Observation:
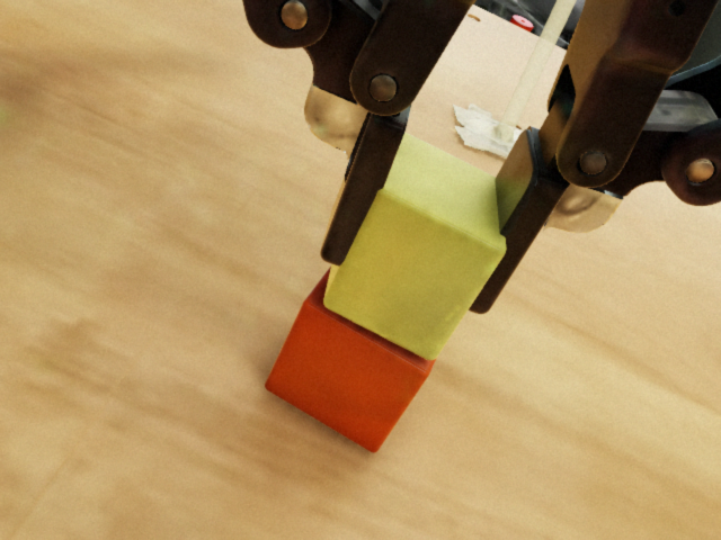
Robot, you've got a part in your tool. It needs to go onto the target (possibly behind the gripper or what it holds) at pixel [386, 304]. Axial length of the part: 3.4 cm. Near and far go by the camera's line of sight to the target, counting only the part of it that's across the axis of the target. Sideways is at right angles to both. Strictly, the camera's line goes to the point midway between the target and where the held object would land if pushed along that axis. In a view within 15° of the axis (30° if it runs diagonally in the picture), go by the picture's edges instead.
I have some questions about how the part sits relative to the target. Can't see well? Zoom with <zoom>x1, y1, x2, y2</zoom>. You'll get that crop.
<zoom>220, 110, 540, 430</zoom>
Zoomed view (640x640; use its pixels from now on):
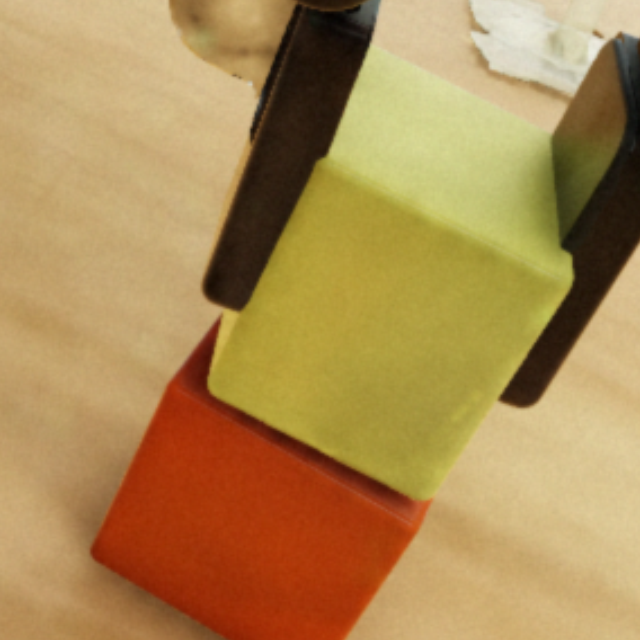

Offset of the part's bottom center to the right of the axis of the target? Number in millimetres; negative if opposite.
-1.7
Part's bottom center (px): (327, 372)
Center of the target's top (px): (333, 388)
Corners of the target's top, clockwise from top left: (259, 263), (483, 394), (419, 533), (165, 382)
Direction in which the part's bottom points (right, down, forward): [-0.35, 0.72, 0.60]
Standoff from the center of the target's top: 1.4 mm
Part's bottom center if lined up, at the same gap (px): (338, 380)
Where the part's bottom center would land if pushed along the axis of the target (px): (322, 380)
